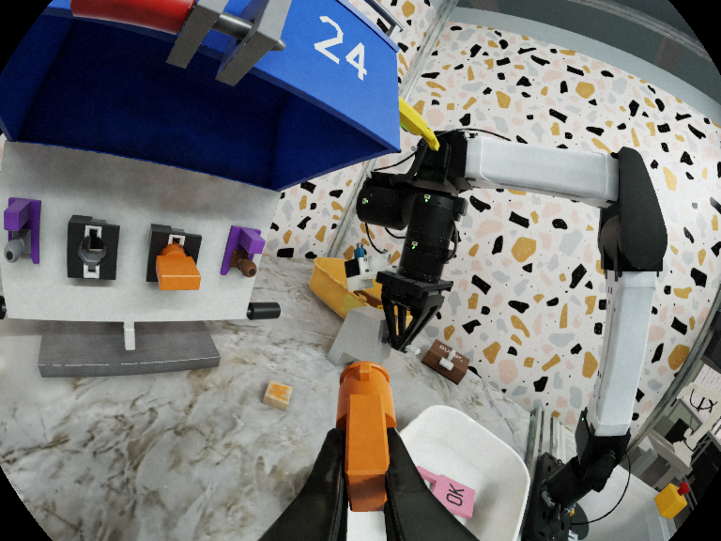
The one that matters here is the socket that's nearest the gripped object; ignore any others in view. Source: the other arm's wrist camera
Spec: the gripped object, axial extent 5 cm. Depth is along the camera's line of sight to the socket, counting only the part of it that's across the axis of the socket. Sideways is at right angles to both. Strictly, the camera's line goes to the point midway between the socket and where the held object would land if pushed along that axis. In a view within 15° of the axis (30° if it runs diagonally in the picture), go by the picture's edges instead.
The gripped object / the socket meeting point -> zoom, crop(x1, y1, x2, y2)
crop(340, 290, 440, 390)
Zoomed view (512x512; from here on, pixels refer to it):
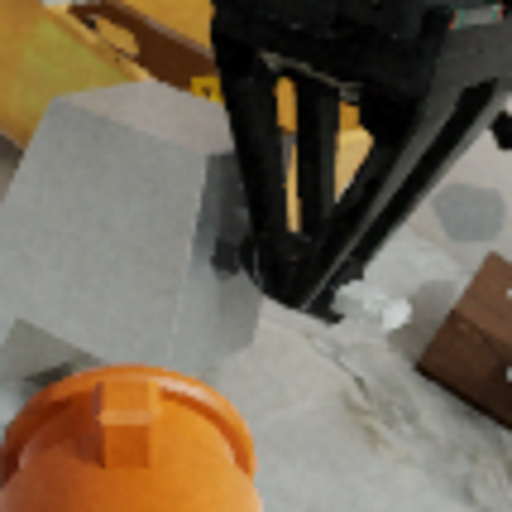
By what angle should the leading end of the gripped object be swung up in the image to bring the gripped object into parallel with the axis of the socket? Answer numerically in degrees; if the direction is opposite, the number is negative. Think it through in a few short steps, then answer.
Leading end at (245, 248)
50 mm back along its center line: (401, 319)
If it were straight, that would be at (404, 311)
The difference has a component of 8.7 px down in the image
At about 3.89 px/mm, that's 8.7 / 3.89 = 2.2 mm
Its back end leans asin(2.2 / 50) = 3° that way, so its leading end points up in the image
Answer: -3
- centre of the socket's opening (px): (234, 244)
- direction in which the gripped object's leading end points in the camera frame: [-0.76, -0.25, 0.59]
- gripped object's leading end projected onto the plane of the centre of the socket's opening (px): (241, 247)
